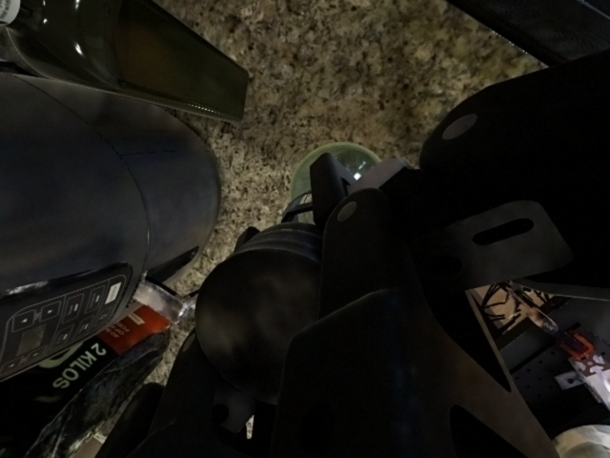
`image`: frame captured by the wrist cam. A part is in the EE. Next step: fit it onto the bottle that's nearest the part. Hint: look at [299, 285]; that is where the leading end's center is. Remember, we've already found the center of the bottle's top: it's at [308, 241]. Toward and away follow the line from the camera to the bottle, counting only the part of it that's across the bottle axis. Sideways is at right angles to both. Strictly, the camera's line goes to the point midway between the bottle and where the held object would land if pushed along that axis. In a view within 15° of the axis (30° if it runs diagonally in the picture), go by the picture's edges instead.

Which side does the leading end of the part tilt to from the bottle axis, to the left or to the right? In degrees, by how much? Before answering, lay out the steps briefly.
Leading end at [299, 285]
10 mm back along its center line: [287, 309]
If it were straight, that would be at [287, 308]
The difference has a component of 0.7 px to the right
At about 5.31 px/mm, that's 0.7 / 5.31 = 0.1 mm
Its back end leans asin(0.1 / 10) = 1° that way, so its leading end points to the left
Answer: 1 degree left

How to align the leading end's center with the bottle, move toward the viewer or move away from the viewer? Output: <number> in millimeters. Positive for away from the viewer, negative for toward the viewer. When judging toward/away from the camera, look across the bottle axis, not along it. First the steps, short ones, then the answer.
Leading end at [299, 285], bottle at [308, 241]
Gap along the axis ≈ 32.5 mm
Pushed straight on, it lands at [321, 242]
Its miss has a component of 6.2 px toward the viewer
Scale that way ≈ 2.8 px/mm
Offset = 6.2 / 2.8 = 2.2 mm
Answer: 2.2

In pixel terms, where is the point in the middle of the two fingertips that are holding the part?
[304, 217]

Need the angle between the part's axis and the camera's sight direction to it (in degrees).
30

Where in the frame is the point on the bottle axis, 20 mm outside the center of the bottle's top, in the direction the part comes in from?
[294, 263]

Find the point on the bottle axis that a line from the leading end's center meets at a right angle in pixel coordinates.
[280, 283]

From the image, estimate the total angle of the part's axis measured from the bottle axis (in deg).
1
